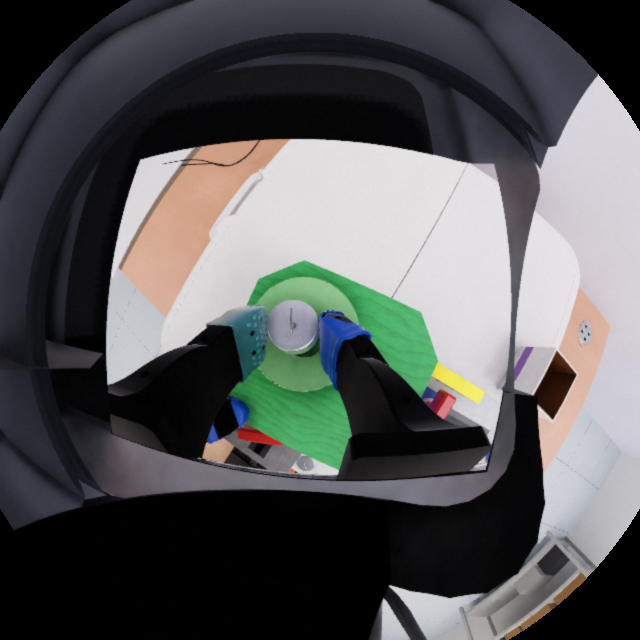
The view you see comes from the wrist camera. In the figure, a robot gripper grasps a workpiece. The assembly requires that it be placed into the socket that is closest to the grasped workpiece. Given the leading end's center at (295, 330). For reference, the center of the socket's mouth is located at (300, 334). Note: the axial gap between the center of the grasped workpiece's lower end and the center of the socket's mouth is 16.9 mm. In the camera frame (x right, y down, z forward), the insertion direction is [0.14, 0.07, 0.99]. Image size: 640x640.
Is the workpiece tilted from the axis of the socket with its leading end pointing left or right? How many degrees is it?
left, 9°

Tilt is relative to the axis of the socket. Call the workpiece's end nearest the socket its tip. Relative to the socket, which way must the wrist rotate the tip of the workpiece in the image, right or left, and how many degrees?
Right, 9 degrees

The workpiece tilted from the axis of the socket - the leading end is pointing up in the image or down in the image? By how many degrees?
down, 8°

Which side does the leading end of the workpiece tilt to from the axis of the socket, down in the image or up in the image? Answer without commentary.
down

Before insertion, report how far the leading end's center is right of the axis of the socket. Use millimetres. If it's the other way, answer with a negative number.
1

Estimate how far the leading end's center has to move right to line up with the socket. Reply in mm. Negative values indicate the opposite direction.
-1

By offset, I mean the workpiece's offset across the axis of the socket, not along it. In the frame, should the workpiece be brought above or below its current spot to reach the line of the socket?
Below

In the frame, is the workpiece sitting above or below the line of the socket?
Above
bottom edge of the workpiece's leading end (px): (294, 354)
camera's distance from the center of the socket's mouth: 14.9 cm
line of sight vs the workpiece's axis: 11°
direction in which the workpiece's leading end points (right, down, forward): [-0.01, 0.22, 0.98]
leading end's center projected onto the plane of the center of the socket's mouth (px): (302, 331)
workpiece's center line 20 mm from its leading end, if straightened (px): (284, 329)
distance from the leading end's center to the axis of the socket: 2 mm
